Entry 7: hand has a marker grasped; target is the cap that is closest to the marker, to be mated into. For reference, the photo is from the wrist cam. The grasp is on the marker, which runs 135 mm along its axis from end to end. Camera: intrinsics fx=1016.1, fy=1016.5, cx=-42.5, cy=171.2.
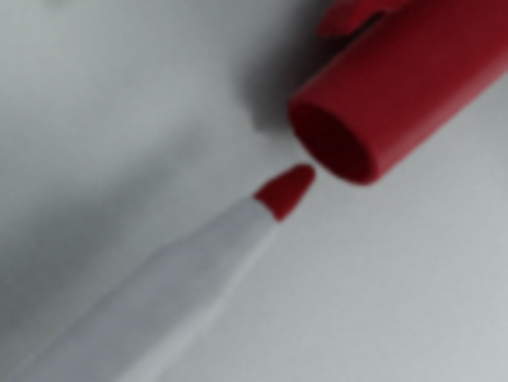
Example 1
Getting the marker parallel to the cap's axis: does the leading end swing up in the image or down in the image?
Down

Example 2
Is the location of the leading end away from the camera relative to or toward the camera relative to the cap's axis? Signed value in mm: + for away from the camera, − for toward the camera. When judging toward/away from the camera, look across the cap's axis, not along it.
-3

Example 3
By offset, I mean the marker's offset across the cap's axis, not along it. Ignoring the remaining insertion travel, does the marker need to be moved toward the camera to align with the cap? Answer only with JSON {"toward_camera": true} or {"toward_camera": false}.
{"toward_camera": false}

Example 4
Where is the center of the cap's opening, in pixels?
(329, 142)

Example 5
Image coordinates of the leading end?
(311, 166)

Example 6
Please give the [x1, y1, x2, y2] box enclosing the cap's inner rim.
[290, 101, 370, 182]

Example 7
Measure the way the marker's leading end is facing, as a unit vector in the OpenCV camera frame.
[0.75, -0.63, 0.19]

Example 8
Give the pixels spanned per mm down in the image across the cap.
11.1

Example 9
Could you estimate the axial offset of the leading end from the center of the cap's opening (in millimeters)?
4 mm

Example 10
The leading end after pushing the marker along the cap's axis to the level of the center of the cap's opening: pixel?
(345, 138)

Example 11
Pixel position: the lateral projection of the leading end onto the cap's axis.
(297, 170)
